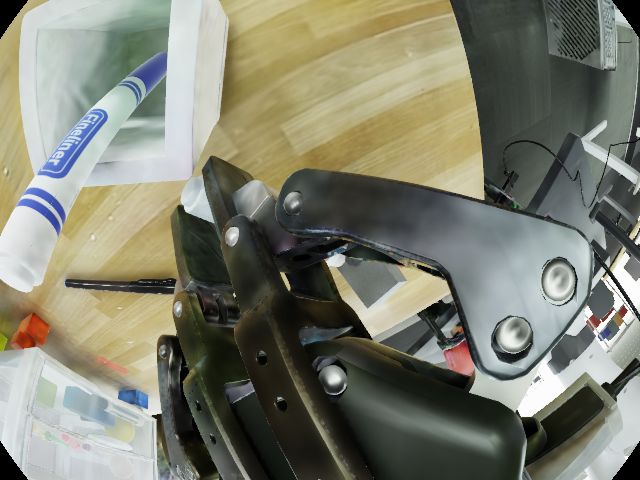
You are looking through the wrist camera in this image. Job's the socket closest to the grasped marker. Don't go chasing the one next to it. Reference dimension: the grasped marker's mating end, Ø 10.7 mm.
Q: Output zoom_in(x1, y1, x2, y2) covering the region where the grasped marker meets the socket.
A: zoom_in(300, 230, 400, 330)
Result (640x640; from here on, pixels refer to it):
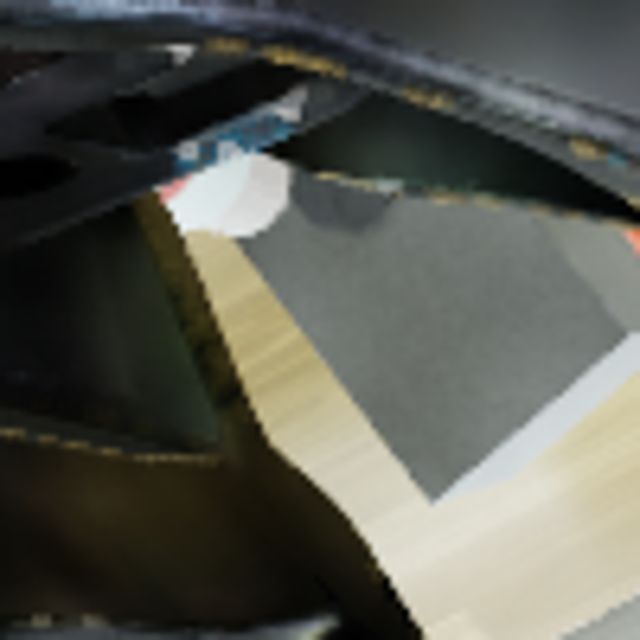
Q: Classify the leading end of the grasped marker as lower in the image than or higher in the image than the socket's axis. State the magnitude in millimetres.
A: 3.6 mm lower
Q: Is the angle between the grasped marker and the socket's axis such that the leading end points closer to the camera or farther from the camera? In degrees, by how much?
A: 5 degrees closer
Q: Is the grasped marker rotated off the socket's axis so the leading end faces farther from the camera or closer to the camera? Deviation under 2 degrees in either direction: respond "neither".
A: closer
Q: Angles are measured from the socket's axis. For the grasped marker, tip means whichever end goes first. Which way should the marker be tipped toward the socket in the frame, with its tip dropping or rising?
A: rising
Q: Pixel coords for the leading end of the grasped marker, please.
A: (281, 200)
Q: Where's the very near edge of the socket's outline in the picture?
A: (399, 181)
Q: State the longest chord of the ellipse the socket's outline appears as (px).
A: 121
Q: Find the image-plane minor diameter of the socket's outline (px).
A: 109
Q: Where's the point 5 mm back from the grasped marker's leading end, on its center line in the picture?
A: (256, 189)
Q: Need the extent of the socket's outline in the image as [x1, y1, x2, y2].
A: [290, 115, 399, 234]
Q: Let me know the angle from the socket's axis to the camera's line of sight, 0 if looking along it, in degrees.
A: 24
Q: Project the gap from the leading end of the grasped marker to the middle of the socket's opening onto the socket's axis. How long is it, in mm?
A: 14.1 mm
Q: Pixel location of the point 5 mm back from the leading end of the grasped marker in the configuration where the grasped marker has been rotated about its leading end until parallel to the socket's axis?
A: (259, 197)
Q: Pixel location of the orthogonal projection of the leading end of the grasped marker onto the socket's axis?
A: (288, 166)
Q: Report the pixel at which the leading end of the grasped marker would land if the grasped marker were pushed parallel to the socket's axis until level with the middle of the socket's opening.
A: (337, 206)
